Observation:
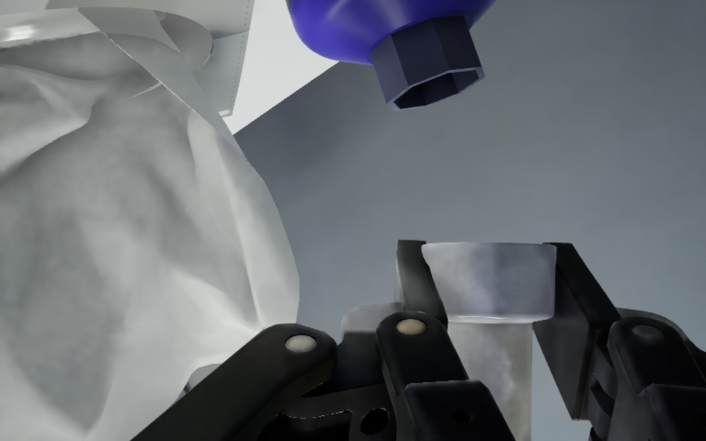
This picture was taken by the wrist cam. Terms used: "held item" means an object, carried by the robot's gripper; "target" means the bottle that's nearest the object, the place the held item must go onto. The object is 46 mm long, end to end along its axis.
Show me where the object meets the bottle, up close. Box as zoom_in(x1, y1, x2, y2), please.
zoom_in(200, 0, 620, 420)
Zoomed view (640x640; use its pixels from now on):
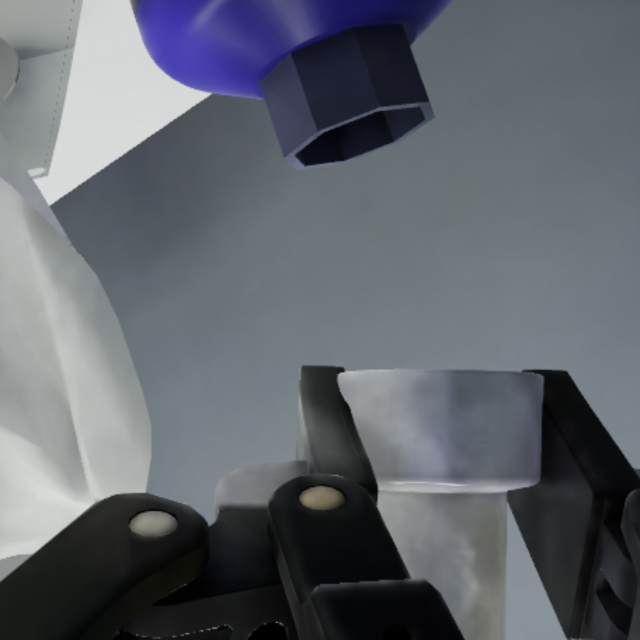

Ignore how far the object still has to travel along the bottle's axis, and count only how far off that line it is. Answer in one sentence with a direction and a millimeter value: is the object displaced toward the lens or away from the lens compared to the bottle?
It is displaced 2.7 mm away from the lens.

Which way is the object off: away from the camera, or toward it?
away

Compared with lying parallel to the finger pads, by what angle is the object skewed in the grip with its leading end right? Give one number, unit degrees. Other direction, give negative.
0

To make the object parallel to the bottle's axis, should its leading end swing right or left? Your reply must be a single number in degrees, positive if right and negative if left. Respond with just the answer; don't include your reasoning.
-19

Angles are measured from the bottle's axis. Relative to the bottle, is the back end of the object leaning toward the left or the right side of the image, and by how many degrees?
Toward the left side, 19 degrees
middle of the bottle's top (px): (360, 137)
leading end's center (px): (439, 374)
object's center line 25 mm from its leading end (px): (438, 553)
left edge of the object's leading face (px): (337, 373)
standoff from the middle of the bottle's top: 35.5 mm
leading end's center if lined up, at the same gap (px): (441, 372)
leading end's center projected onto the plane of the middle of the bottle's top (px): (359, 142)
